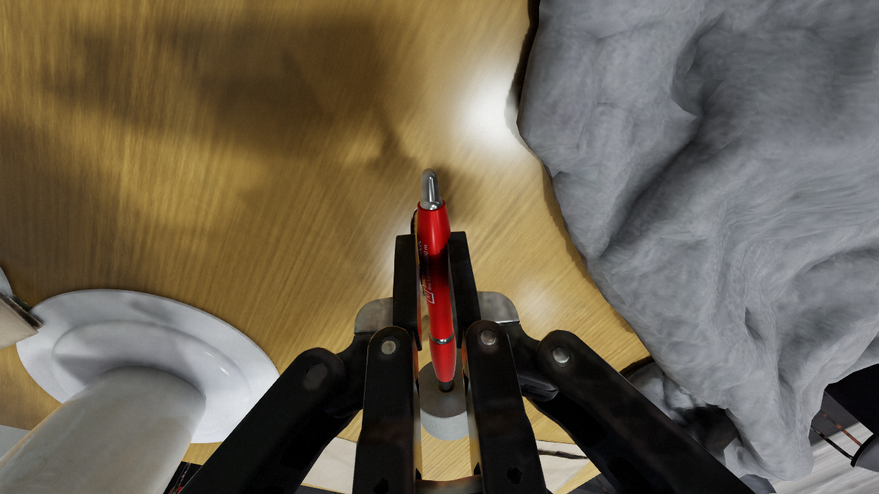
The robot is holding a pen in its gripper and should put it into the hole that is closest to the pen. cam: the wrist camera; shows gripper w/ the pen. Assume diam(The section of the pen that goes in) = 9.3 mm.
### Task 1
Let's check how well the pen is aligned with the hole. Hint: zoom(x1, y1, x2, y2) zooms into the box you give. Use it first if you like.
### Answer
zoom(400, 320, 500, 420)
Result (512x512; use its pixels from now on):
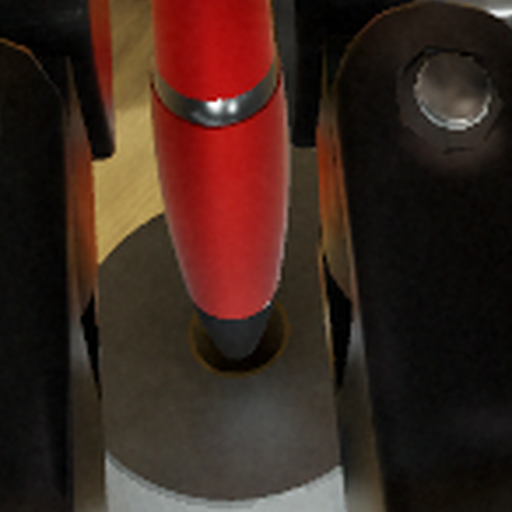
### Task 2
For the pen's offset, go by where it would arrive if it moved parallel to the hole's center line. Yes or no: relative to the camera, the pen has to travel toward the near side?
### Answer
No
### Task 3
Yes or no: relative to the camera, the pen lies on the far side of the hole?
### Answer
No
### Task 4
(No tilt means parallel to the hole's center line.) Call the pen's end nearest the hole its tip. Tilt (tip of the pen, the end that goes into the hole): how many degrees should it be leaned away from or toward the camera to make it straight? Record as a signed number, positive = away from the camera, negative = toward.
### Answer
-8°
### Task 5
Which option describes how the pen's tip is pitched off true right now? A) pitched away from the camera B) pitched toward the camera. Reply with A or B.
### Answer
A
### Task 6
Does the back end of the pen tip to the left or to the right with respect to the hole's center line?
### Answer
Right
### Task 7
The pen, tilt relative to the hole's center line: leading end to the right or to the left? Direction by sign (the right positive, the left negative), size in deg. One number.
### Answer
-3
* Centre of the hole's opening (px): [238, 331]
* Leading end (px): [237, 342]
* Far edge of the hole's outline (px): [231, 292]
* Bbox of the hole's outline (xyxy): [193, 291, 284, 373]
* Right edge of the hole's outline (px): [283, 321]
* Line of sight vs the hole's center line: 35°
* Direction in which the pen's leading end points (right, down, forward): [0.05, 0.78, 0.62]
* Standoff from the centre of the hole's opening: 4.6 mm
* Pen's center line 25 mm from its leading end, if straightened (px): [211, 198]
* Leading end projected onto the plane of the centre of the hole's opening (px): [241, 367]
